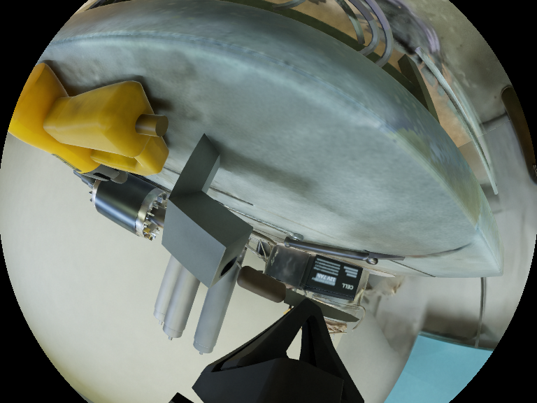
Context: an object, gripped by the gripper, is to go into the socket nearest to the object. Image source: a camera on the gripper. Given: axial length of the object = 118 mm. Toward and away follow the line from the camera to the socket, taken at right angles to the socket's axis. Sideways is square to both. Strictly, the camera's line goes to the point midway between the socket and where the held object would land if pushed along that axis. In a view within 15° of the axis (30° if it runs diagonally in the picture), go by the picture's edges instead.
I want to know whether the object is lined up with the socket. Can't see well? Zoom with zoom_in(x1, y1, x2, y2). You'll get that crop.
zoom_in(220, 240, 330, 350)
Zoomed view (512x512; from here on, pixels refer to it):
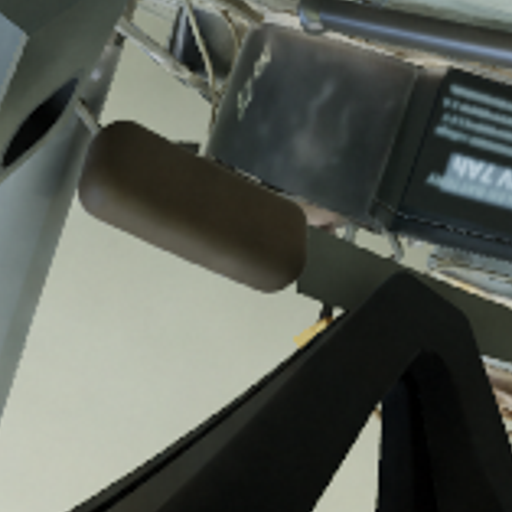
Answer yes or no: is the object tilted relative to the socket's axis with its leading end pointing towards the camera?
yes
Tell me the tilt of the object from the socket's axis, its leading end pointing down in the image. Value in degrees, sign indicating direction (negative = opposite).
9
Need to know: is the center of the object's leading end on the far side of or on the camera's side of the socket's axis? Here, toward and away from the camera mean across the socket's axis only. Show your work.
Leading end at (89, 156), socket at (40, 122)
Gap along the axis ≈ 8.4 mm
Pushed straight in, it lands at (37, 117)
Its miss has a component of 5.2 px towards the camera
Scale that way ≈ 1.65 px/mm
Offset = 5.2 / 1.65 = 3.2 mm
So: camera's side
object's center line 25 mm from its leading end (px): (250, 233)
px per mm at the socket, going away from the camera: 1.6
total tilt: 24 deg
